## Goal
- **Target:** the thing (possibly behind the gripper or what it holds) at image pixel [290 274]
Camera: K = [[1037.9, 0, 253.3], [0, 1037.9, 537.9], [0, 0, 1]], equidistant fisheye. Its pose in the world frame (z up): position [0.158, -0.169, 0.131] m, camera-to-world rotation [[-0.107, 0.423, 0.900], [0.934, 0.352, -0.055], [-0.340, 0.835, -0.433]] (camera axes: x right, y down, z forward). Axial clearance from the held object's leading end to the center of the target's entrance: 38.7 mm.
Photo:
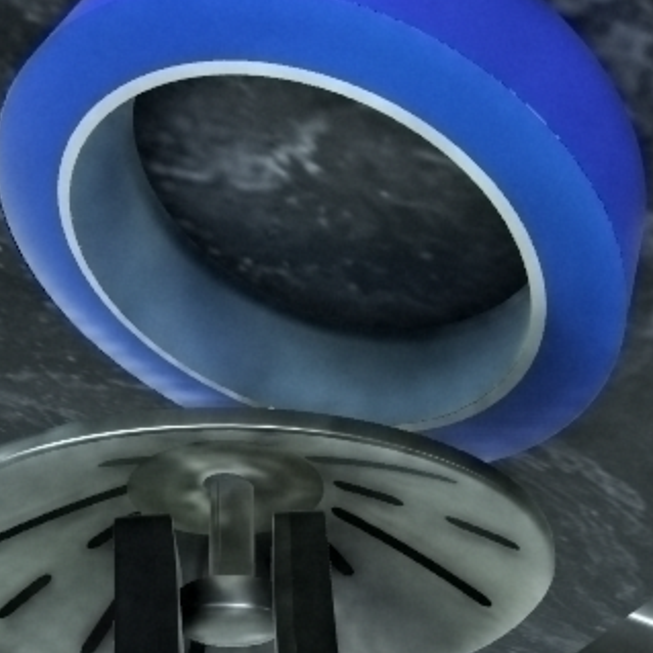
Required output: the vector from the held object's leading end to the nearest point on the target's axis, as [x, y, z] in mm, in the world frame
[0.1, -3.6, 0.0]
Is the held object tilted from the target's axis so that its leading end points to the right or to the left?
left
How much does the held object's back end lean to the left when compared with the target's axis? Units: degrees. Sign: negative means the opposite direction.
-20
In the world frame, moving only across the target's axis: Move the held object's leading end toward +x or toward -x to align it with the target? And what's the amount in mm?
0 mm
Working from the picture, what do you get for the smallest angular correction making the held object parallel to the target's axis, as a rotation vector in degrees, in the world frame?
[21, 1, 0]
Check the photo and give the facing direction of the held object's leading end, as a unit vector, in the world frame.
[0.02, -0.36, -0.93]
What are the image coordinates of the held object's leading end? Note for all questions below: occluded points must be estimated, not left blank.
(224, 481)
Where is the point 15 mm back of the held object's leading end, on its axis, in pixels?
(224, 581)
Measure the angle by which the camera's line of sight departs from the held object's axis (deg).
61
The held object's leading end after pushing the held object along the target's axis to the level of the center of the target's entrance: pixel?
(312, 281)
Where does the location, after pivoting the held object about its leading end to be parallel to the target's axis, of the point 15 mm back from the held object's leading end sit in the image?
(183, 574)
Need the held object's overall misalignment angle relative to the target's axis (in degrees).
21
